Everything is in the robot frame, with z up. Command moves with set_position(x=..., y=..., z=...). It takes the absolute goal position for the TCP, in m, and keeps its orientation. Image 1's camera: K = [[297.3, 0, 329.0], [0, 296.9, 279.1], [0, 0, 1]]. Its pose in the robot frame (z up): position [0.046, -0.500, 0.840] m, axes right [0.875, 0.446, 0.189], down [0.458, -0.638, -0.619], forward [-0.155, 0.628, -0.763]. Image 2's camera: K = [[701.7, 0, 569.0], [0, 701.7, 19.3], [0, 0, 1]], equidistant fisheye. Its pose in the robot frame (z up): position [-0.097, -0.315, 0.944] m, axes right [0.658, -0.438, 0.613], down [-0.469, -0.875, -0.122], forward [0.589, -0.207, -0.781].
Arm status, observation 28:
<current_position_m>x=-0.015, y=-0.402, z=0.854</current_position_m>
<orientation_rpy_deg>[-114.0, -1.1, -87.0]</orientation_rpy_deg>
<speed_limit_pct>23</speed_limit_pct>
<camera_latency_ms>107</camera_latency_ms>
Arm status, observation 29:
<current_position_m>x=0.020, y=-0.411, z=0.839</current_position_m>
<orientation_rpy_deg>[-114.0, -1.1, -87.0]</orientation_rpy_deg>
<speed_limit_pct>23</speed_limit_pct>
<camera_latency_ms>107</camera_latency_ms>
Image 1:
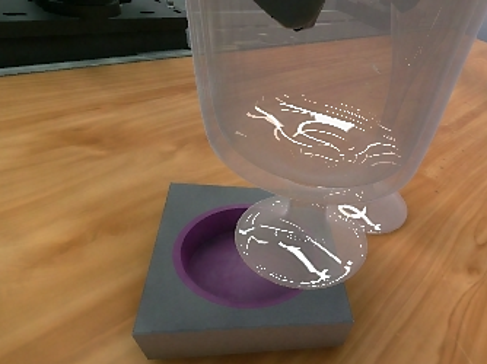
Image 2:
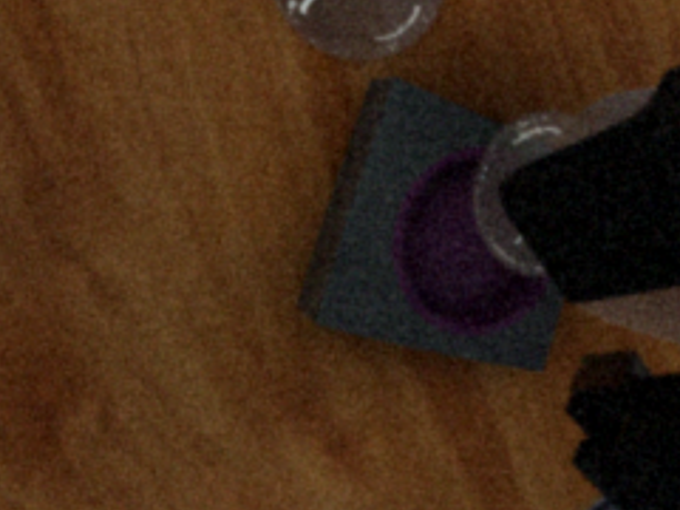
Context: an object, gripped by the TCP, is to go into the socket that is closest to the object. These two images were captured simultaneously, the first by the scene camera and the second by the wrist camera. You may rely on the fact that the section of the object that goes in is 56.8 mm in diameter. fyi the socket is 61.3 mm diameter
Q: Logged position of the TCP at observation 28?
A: x=-0.015, y=-0.402, z=0.854
